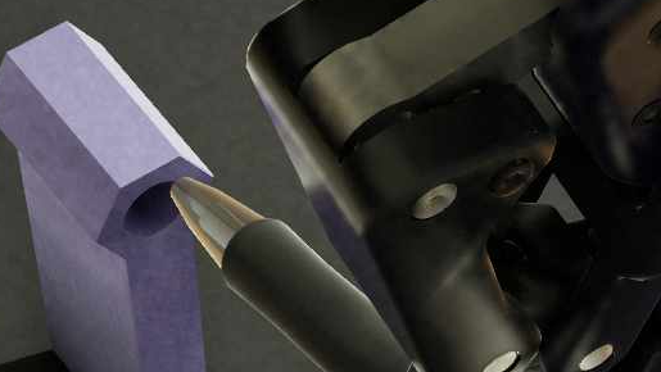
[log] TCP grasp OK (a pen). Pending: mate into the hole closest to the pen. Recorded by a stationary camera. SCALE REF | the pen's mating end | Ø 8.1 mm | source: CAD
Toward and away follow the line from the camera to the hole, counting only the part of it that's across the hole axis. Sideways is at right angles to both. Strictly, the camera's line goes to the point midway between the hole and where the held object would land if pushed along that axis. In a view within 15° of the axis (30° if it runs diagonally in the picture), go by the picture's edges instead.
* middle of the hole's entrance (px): (155, 209)
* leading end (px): (181, 188)
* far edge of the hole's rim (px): (168, 225)
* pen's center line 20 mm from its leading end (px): (266, 262)
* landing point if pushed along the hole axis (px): (176, 183)
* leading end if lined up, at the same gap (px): (159, 214)
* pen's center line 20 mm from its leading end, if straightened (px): (261, 282)
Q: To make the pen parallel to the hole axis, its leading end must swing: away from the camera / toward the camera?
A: toward
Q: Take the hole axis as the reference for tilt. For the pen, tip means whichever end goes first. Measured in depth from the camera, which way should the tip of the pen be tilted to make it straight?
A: Toward the camera
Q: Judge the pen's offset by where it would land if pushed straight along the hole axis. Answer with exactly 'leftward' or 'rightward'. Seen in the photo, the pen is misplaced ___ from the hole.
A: rightward
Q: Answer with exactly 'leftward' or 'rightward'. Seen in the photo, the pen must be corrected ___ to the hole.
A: leftward
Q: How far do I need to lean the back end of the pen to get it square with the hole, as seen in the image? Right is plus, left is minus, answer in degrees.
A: -6°
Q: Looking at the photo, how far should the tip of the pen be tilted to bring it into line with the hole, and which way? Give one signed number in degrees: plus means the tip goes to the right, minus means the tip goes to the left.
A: 6°
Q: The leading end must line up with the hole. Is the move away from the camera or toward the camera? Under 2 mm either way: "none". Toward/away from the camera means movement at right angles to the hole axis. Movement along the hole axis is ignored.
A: none
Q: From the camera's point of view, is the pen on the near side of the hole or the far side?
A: The near side.
